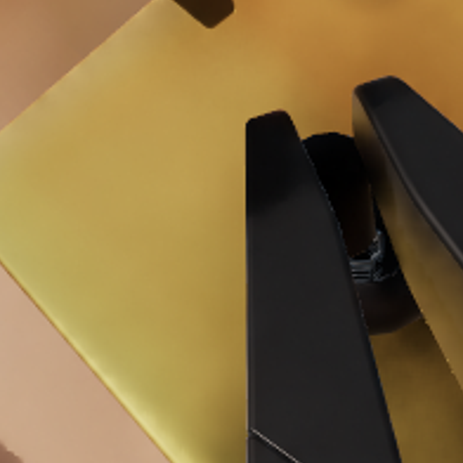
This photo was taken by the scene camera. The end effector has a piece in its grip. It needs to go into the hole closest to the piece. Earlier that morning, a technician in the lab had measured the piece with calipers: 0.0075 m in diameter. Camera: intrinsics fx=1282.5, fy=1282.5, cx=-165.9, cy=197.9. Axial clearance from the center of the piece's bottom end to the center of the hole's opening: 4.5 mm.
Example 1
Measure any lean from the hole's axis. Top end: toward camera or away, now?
away
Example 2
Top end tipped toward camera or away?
away
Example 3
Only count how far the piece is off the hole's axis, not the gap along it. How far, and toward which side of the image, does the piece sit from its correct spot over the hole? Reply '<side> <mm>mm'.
left 2mm
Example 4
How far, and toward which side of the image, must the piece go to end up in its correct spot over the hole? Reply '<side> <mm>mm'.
right 2mm
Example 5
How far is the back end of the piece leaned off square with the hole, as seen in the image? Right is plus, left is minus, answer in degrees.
-4.0°
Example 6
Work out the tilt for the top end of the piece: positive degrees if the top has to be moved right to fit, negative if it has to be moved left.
+4.0°
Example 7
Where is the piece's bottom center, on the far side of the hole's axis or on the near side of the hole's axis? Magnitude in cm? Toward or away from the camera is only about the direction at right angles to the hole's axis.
Near side, 0.1 cm
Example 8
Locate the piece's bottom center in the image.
[337, 234]
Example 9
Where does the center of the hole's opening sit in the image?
[361, 241]
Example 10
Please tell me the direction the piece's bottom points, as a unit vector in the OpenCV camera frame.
[0.36, 0.64, 0.68]
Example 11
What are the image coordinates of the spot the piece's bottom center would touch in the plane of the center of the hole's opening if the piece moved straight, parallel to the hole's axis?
[338, 246]
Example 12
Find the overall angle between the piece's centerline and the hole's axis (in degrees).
22.5°
